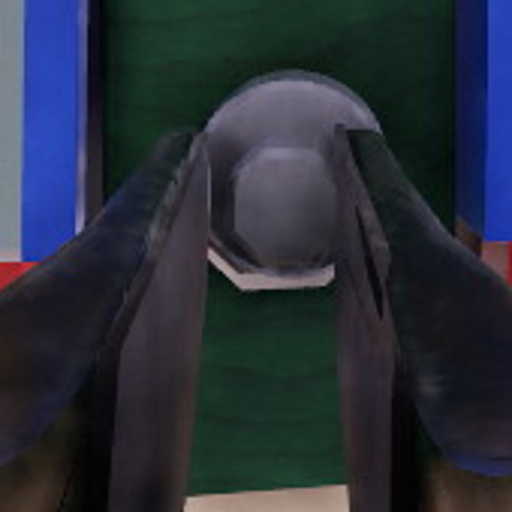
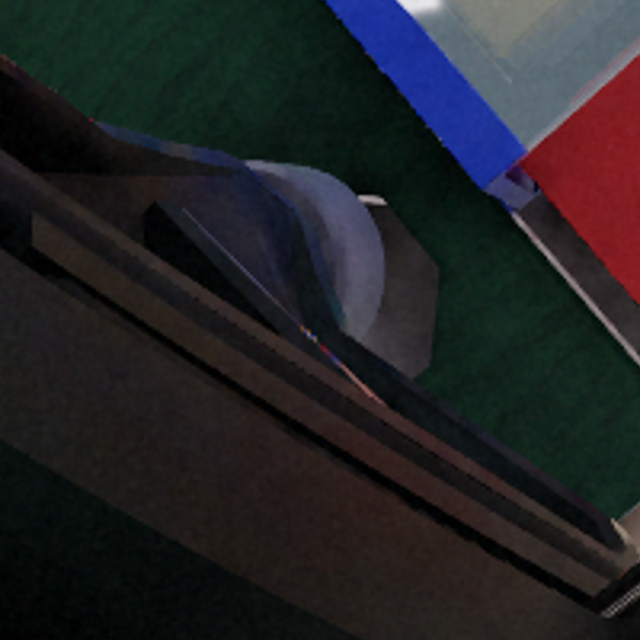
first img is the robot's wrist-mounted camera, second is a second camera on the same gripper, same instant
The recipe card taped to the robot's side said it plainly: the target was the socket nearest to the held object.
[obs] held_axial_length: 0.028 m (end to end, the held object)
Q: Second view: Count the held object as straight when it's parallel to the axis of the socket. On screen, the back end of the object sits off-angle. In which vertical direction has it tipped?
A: Down
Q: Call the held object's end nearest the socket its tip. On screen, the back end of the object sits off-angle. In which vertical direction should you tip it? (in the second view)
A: Up
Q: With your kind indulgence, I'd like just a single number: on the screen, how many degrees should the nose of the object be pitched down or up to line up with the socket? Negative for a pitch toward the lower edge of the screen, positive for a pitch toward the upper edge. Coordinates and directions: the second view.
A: -6°
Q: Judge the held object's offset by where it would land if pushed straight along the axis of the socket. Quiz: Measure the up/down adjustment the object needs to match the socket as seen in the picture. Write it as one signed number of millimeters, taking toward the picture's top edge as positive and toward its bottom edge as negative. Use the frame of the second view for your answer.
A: -4 mm
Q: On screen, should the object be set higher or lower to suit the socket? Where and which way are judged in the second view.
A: lower
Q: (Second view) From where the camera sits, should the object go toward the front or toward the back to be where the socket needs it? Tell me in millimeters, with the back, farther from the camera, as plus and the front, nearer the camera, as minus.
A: -3 mm
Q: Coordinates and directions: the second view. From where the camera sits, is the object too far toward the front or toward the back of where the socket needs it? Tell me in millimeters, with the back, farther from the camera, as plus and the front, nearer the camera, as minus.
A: +3 mm
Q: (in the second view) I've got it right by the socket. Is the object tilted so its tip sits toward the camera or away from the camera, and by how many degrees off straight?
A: Tip toward the camera, 6°
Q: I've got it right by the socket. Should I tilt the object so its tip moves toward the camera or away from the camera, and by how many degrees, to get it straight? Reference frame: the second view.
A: Tip away from the camera, 6°
